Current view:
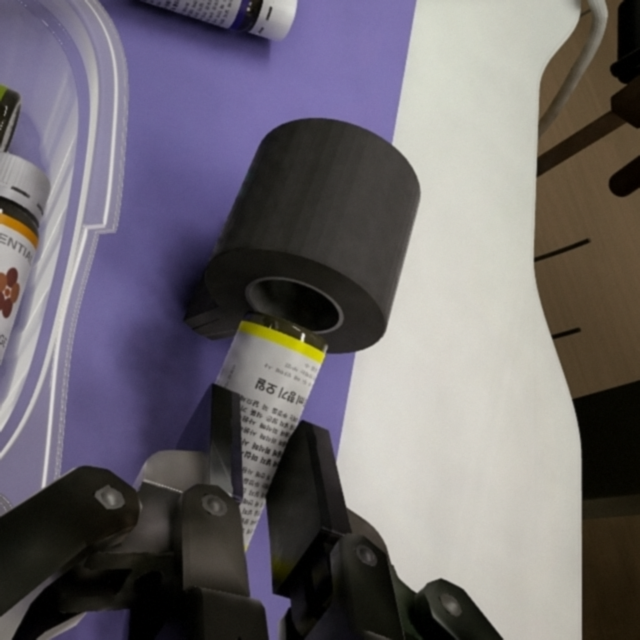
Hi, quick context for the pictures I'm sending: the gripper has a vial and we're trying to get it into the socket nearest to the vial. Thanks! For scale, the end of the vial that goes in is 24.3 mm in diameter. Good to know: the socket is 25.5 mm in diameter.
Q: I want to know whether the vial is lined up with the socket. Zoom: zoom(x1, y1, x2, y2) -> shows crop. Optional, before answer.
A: zoom(140, 170, 440, 470)
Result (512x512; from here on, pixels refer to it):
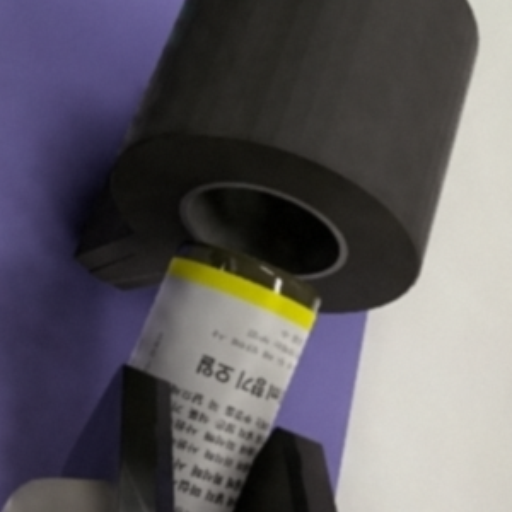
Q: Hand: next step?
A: Swing the vial's rear end 3° right and 20° closer to the camera, pivoting on its leading end. Then slide it straight in.
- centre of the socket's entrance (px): (262, 233)
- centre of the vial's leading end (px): (253, 266)
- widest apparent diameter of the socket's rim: 159 px
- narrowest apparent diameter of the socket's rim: 76 px
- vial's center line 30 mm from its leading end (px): (179, 447)
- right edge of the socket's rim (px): (338, 259)
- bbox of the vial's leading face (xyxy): [182, 236, 323, 295]
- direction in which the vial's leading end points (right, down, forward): [0.37, -0.92, 0.14]
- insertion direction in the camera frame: [0.27, -0.84, 0.47]
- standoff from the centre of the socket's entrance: 6.1 mm
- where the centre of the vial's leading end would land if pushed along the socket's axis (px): (264, 233)
